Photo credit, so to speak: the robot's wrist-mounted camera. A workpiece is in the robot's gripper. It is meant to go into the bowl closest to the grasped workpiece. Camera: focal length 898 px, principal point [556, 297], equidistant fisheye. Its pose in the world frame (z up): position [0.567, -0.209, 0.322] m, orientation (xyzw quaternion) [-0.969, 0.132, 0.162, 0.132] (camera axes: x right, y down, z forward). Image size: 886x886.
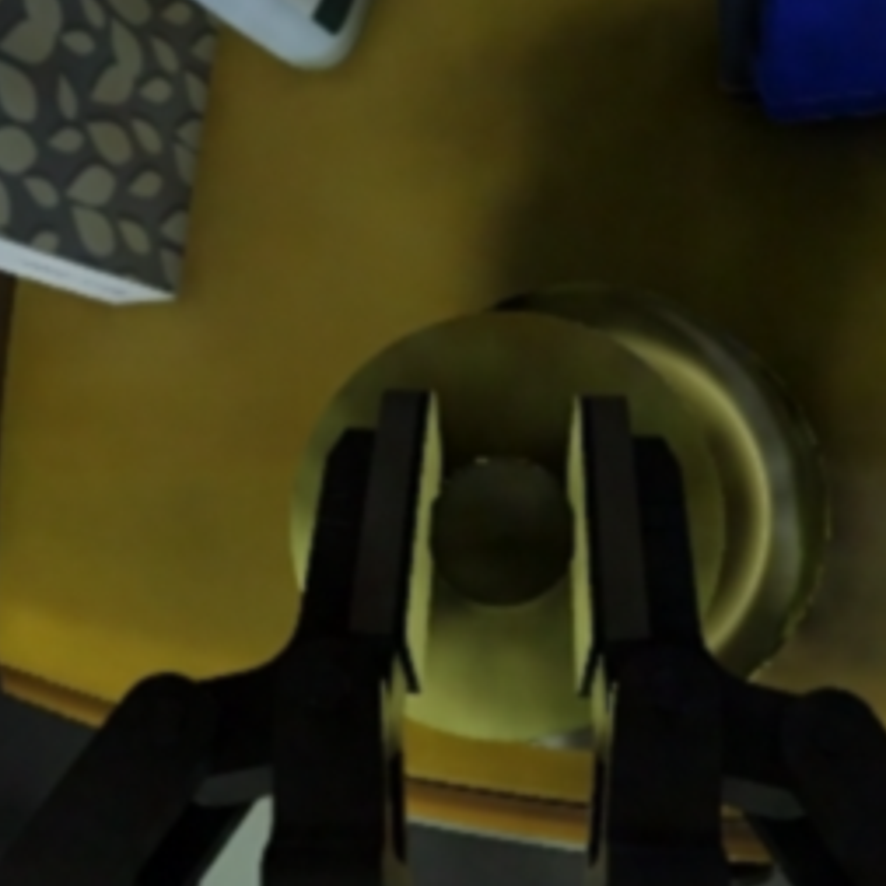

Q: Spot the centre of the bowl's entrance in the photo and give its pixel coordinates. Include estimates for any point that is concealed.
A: [563, 518]
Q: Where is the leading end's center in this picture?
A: [506, 527]
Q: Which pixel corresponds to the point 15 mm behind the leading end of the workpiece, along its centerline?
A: [504, 529]
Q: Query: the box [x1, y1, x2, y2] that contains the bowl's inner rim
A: [373, 301, 788, 734]
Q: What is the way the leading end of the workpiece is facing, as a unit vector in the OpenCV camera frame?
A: [-0.03, 0.23, 0.97]
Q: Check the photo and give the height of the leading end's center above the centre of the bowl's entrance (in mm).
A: 18
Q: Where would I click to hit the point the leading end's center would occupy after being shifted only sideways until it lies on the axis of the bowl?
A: [526, 519]
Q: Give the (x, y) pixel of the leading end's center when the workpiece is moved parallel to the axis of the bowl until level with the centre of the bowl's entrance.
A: [545, 524]
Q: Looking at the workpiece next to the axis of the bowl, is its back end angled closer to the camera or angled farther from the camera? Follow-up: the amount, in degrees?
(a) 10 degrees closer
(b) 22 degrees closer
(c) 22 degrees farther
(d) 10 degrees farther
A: b
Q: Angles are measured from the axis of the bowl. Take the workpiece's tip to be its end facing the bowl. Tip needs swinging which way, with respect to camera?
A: Toward the camera.
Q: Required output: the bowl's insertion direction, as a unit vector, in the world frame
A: [0.00, 0.00, -1.00]
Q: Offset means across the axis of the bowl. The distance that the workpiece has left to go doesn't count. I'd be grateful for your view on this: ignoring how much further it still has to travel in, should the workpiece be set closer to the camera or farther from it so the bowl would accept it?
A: closer
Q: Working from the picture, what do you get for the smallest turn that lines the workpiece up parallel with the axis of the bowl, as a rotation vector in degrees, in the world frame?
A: [-5, -22, 0]
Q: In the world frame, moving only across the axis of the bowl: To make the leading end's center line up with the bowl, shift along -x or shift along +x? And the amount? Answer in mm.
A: 4 mm +x
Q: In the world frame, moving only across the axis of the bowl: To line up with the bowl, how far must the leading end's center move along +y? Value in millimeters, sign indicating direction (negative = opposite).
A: 0
